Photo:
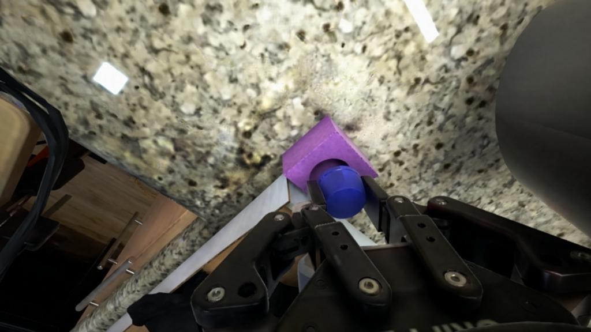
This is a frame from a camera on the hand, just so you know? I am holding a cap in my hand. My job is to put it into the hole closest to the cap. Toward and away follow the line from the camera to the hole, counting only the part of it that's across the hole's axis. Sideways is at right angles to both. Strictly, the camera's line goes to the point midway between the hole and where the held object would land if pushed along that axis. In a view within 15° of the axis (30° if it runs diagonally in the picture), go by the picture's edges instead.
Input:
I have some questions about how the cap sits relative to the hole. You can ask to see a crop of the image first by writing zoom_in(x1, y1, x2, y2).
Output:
zoom_in(280, 130, 390, 240)
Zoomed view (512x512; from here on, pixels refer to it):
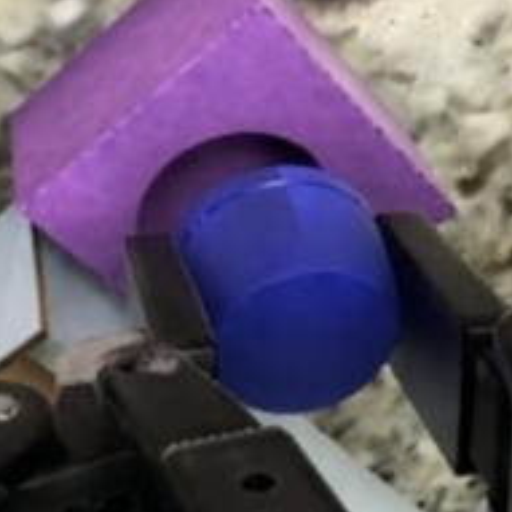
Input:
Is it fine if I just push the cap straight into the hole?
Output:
No. Move the cap 3.3 mm to the left and 3.1 mm away from the viewer. Then push it straight in.
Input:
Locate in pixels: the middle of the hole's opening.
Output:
x=235, y=218
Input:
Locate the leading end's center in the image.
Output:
x=269, y=251
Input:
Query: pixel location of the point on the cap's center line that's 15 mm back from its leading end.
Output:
x=293, y=315
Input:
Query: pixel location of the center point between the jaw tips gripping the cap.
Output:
x=273, y=285
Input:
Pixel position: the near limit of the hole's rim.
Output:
x=205, y=138
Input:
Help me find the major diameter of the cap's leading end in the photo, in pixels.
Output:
212
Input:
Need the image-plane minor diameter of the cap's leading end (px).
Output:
163
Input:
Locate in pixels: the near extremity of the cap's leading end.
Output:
x=240, y=168
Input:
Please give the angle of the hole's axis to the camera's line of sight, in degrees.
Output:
36
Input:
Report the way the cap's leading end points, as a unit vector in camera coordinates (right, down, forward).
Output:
[-0.08, -0.53, 0.84]
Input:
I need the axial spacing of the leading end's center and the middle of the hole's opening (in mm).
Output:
14.7
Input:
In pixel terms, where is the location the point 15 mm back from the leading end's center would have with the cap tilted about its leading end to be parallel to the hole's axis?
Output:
x=293, y=314
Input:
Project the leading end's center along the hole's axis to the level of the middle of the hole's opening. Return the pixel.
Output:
x=249, y=197
